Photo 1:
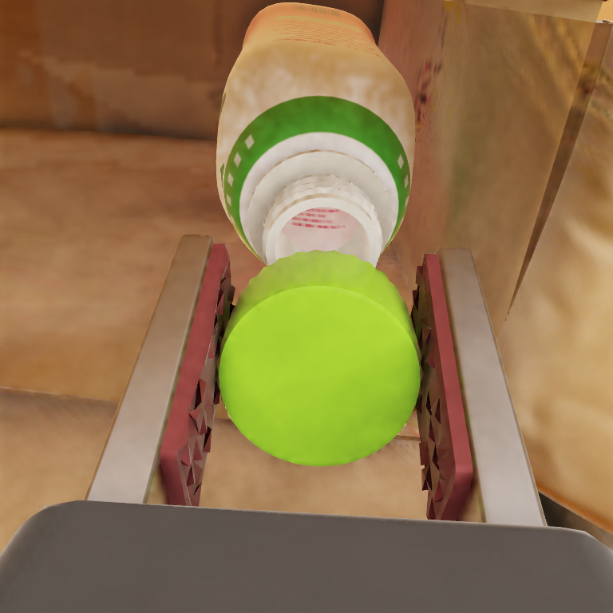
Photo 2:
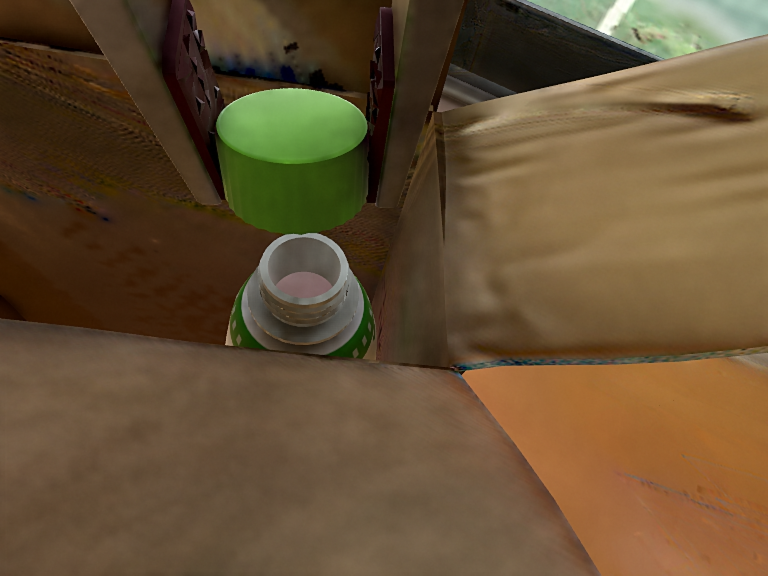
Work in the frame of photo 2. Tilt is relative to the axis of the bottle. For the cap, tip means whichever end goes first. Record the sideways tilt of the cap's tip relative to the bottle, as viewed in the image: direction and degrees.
Right, 3°
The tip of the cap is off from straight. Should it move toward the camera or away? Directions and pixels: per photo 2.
away
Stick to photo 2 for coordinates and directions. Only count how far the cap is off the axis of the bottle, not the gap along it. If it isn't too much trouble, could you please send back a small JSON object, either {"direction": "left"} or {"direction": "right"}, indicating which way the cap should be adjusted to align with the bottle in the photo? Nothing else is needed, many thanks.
{"direction": "right"}
